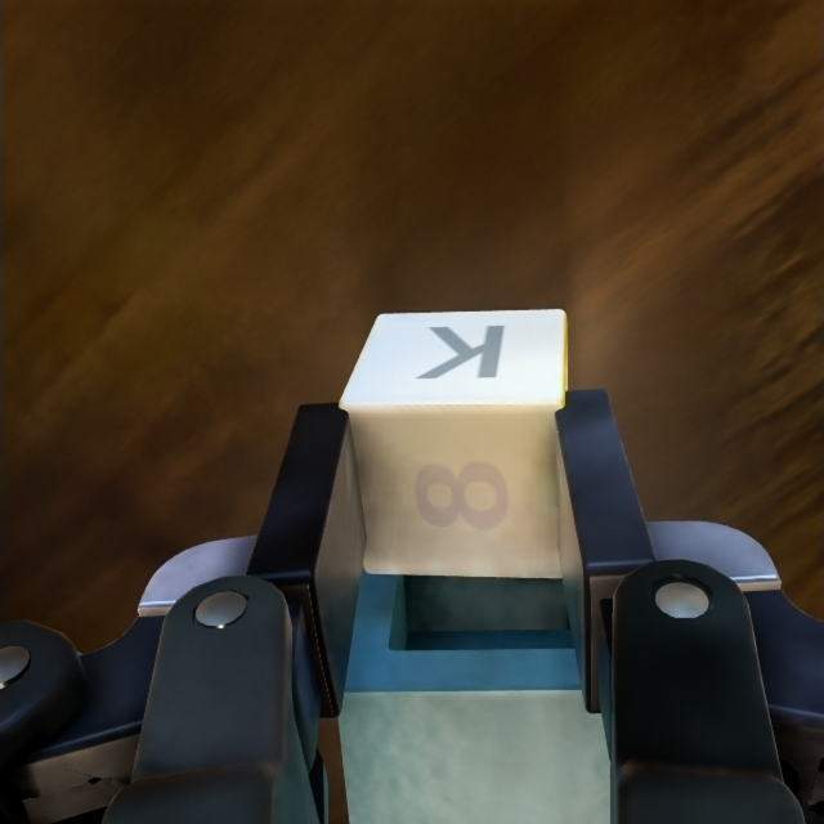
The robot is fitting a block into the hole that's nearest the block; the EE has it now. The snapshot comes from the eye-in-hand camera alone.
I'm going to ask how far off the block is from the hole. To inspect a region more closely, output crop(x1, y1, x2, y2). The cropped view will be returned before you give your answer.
crop(260, 150, 760, 650)
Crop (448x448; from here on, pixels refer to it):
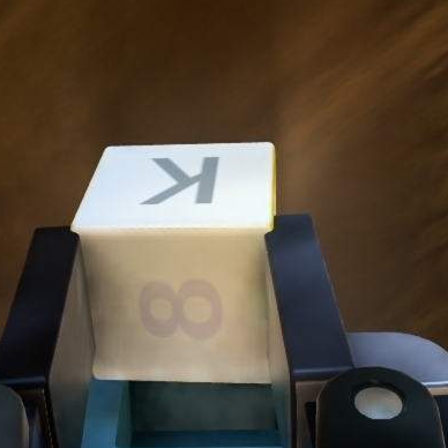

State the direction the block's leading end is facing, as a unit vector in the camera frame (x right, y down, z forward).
[0.09, 0.86, 0.49]

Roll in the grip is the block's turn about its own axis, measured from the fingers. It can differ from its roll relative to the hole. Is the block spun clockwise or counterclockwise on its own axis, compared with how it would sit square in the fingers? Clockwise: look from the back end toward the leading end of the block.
Clockwise

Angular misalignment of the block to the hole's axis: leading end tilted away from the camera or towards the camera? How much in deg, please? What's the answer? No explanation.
8° away

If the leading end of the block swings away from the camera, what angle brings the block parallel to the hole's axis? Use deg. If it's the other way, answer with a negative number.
-8

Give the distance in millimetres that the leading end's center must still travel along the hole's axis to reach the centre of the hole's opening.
13.7 mm

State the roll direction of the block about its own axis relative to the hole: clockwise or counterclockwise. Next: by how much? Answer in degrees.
6° clockwise

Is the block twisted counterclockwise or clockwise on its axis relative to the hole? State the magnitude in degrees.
6° clockwise

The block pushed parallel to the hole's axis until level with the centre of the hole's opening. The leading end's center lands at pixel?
(193, 397)

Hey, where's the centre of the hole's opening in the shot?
(205, 397)

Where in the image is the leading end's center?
(190, 330)

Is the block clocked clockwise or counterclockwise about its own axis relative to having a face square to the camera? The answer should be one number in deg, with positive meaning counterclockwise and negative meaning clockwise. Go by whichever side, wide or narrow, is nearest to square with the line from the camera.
-8

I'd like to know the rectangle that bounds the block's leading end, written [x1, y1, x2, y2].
[92, 284, 277, 387]

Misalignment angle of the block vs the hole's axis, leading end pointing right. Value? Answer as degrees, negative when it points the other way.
+2

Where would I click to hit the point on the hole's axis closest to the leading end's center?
(202, 329)
